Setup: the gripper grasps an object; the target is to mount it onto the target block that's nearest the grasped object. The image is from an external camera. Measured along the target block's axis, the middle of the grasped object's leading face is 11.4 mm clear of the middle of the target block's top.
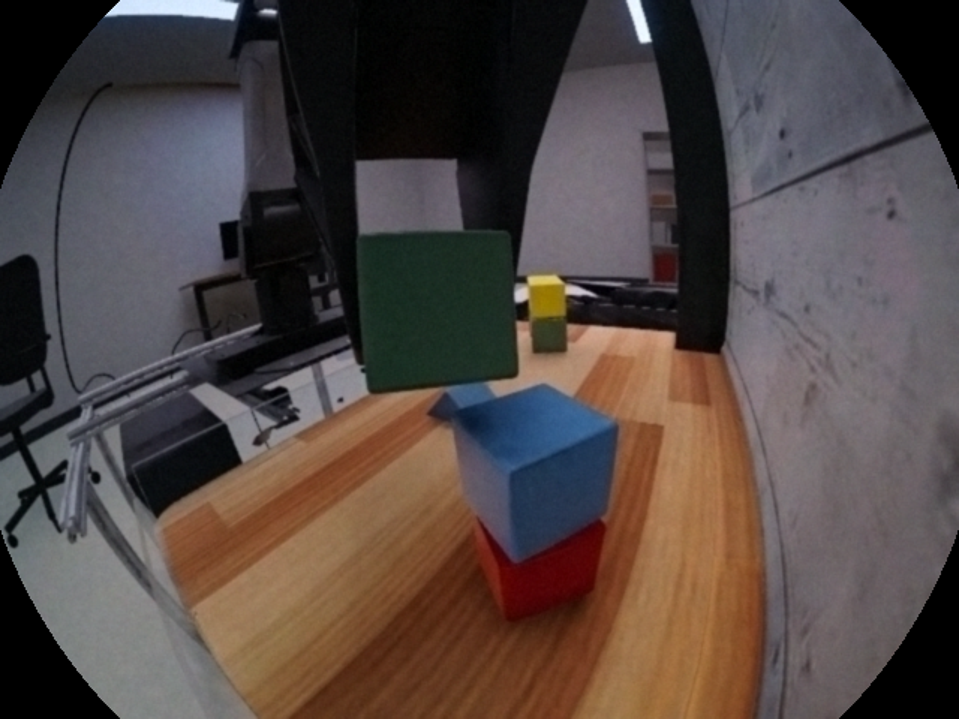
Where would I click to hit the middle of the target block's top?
(531,416)

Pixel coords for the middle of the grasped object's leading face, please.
(434,377)

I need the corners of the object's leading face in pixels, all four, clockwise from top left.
(369,375), (477,364), (521,378), (367,396)

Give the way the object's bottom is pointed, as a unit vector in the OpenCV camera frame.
[0.07, 0.99, 0.11]

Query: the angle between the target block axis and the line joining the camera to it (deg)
61 degrees

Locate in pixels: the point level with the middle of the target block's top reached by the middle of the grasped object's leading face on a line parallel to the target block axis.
(441,421)

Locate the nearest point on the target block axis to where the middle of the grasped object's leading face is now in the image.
(529,370)

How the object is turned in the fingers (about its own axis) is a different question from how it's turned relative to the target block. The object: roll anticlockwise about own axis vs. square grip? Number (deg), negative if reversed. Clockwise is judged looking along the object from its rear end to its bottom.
1

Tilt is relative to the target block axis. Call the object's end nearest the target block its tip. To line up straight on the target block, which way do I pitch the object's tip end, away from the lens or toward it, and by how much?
Away from the lens, 13°

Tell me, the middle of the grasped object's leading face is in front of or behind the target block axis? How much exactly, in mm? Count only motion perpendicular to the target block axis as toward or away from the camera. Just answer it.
Behind, 1.9 mm

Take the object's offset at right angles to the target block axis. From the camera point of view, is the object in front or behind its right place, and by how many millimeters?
Behind, 1.9 mm

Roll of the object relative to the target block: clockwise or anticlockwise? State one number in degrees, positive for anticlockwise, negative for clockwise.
-8

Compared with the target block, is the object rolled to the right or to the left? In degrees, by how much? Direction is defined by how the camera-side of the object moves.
Left, 8 degrees

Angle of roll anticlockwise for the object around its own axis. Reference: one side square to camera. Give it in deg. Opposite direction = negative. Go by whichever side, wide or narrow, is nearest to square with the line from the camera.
9

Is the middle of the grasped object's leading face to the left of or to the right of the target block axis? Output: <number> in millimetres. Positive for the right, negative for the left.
-20.9

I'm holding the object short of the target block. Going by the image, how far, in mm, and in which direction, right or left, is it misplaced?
20.9 mm, left

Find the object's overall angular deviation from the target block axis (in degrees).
13 degrees
